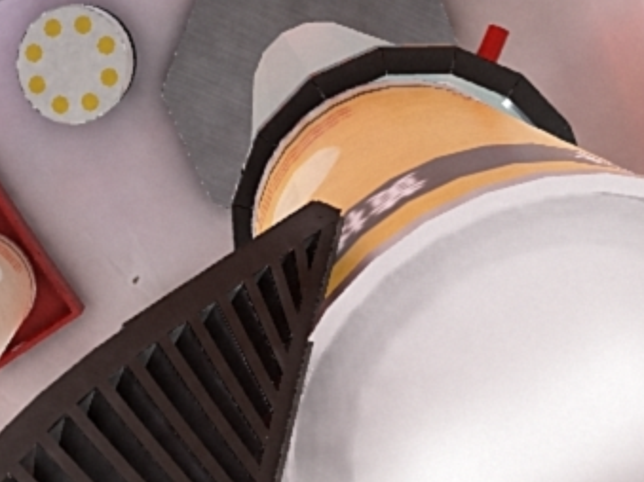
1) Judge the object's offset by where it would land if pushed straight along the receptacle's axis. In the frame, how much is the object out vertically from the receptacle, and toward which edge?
2 mm, toward the top edge
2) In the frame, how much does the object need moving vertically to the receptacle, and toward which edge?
2 mm, toward the bottom edge
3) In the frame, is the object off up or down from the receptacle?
up
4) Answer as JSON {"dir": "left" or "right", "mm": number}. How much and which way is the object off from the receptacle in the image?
{"dir": "left", "mm": 4}
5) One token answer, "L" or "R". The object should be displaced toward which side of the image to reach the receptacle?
R
